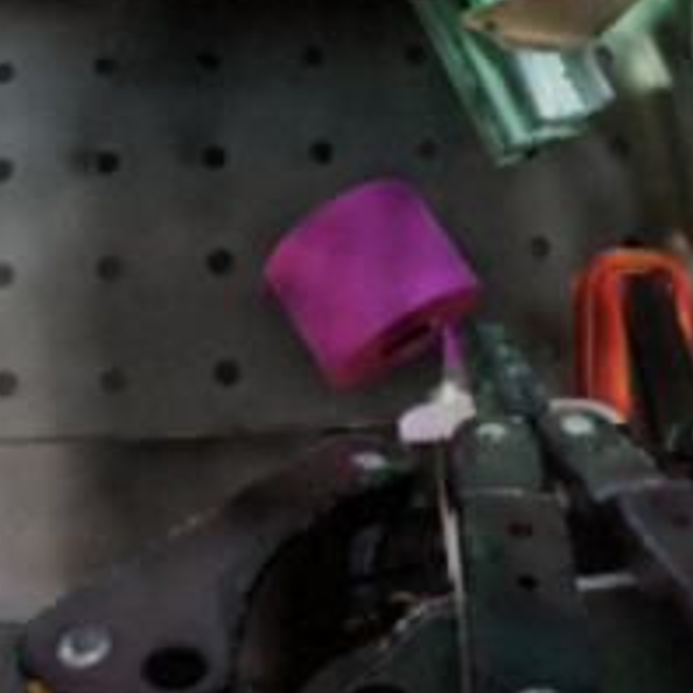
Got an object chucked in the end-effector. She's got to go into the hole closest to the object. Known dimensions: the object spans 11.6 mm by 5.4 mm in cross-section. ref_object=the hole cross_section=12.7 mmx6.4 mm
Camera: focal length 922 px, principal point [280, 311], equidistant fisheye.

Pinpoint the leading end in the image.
[438, 385]

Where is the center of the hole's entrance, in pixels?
[408, 338]

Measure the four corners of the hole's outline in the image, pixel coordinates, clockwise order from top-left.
[382, 348], [436, 317], [433, 328], [380, 358]

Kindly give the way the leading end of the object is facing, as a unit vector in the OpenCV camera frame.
[-0.49, -0.81, 0.32]

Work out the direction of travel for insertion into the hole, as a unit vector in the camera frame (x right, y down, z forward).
[-0.50, -0.81, 0.32]

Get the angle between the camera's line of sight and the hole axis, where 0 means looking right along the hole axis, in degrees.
77 degrees

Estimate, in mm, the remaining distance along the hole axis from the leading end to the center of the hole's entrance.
11.8 mm

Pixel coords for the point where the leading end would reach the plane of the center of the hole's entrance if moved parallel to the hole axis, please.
[406, 335]

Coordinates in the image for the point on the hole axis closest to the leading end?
[440, 386]

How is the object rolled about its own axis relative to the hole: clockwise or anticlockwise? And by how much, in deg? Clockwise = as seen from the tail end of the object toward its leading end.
Unclear from this view: somewhere between 8 degrees clockwise and 20 degrees anticlockwise. A closer look or another angle would help.

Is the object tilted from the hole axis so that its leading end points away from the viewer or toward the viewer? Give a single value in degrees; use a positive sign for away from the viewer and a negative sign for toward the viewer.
0

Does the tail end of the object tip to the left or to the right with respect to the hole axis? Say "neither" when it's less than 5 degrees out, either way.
neither

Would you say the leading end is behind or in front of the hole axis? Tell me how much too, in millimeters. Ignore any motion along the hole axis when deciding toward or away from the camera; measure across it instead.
Unclear from this view: somewhere between 8.0 mm in front and 6.0 mm behind. I'd look again from closer, or from another side.
